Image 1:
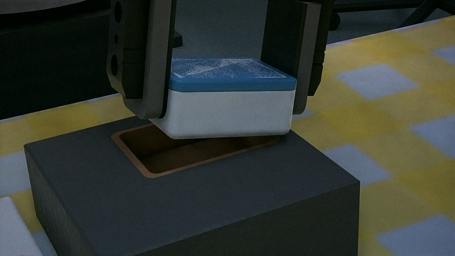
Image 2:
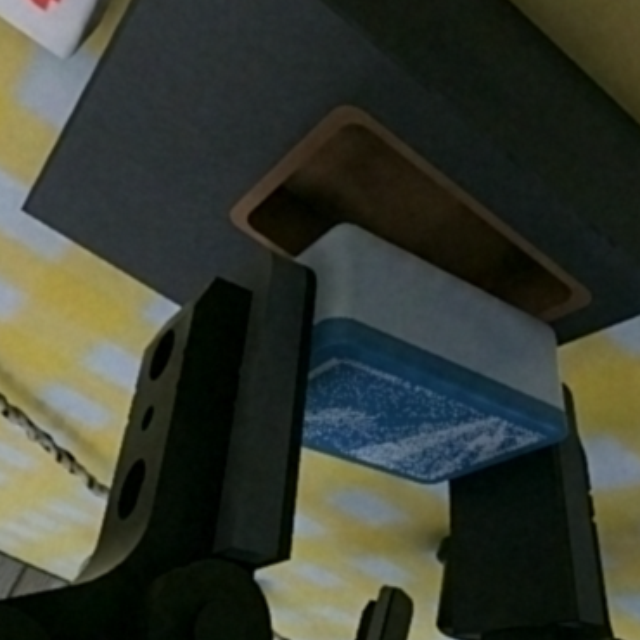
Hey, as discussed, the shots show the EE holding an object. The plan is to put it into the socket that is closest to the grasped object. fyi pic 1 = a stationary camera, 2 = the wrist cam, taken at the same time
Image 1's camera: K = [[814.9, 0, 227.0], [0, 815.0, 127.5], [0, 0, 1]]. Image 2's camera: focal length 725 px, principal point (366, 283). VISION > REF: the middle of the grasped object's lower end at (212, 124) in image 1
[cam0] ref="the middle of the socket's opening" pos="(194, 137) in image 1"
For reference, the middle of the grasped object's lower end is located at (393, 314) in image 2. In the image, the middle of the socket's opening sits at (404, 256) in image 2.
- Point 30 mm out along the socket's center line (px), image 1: (188, 53)
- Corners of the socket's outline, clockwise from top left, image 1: (116, 134), (230, 104), (274, 140), (152, 175)
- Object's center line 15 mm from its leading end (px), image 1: (217, 79)
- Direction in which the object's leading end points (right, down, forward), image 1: [-0.11, 0.95, 0.29]
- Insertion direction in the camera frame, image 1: [0.04, 0.89, 0.46]
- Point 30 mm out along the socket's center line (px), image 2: (350, 429)
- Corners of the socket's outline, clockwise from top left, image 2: (240, 221), (352, 115), (580, 295), (440, 356)
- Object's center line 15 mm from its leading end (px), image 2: (391, 403)
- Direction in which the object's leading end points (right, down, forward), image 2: [0.04, -0.83, 0.56]
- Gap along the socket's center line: 6.1 mm
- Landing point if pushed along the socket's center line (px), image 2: (402, 284)
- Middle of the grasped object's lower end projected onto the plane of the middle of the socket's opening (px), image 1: (213, 140)
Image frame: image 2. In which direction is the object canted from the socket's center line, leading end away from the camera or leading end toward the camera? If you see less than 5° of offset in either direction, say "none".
none
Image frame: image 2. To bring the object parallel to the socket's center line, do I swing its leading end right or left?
Right
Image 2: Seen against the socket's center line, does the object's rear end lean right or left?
Right
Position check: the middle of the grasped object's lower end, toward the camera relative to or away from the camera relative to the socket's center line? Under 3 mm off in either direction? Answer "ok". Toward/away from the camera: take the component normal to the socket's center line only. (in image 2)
Away
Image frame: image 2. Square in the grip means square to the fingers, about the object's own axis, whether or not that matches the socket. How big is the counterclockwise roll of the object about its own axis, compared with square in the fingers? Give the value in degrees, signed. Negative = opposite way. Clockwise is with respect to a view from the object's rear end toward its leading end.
0
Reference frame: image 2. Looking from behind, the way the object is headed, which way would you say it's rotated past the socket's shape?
Clockwise.
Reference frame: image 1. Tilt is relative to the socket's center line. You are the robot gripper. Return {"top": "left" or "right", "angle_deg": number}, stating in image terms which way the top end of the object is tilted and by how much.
{"top": "right", "angle_deg": 9}
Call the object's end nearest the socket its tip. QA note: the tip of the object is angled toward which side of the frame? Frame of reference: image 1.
Left
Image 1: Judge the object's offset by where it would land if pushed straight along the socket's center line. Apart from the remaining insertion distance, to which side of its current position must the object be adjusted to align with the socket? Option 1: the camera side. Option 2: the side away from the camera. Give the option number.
2
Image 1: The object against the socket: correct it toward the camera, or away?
away
